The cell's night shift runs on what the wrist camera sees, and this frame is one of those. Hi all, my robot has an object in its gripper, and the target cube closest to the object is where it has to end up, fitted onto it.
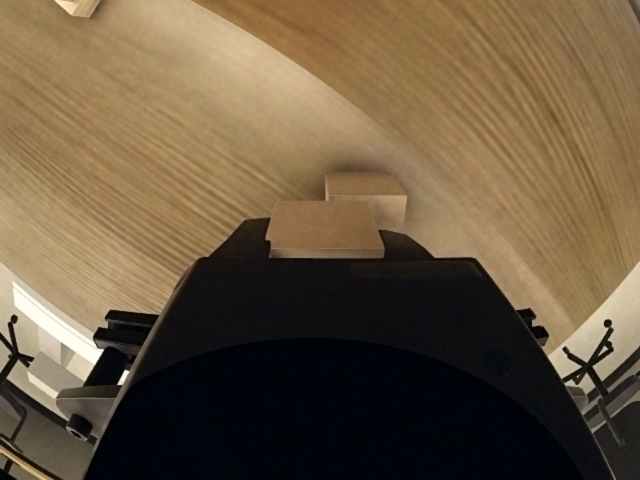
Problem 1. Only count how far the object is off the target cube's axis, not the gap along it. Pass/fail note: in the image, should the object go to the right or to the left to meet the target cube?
To the right
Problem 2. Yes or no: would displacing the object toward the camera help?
No
